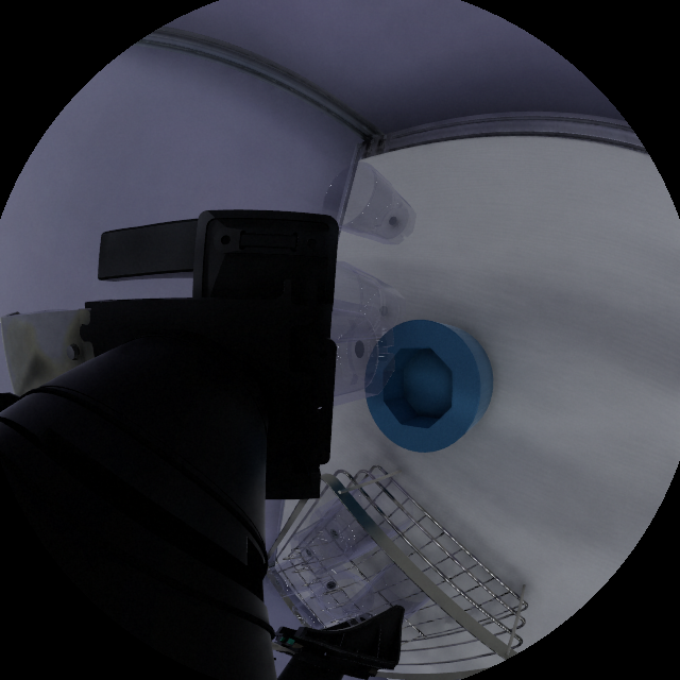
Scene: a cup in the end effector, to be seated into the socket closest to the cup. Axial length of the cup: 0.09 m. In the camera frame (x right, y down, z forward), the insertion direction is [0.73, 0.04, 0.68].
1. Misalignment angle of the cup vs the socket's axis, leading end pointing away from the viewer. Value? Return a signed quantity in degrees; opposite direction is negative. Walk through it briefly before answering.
If it were straight, the cup would be seen about 41° from end-on
It's seen about 56° from end-on
Its tail end leans 56 - 41 = 15° away from the viewer, so its leading end points toward the viewer
Answer: -15
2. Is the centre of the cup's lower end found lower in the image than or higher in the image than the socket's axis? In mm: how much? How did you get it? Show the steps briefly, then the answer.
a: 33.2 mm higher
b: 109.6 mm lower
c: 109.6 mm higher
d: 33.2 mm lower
Leading end at (367, 351), socket at (414, 387)
Gap along the axis ≈ 58.7 mm
Pushed straight in, it lands at (409, 351)
Its miss has a component of 36.5 px toward the top of the picture
Scale that way ≈ 1.1 px/mm
Offset = 36.5 / 1.1 = 33.2 mm
Answer: a
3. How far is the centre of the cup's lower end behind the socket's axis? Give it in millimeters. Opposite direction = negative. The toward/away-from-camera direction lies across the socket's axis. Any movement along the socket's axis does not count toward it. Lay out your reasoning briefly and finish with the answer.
Leading end at (367, 351), socket at (414, 387)
Gap along the axis ≈ 58.7 mm
Pushed straight in, it lands at (409, 351)
Its miss has a component of 2.4 px away from the viewer
Scale that way ≈ 0.94 px/mm
Offset = 2.4 / 0.94 = 2.6 mm
Answer: 2.6
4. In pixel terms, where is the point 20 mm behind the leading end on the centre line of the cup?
(343, 351)
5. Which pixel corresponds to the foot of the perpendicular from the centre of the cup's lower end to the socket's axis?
(374, 396)
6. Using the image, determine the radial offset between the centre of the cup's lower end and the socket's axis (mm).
33.4 mm
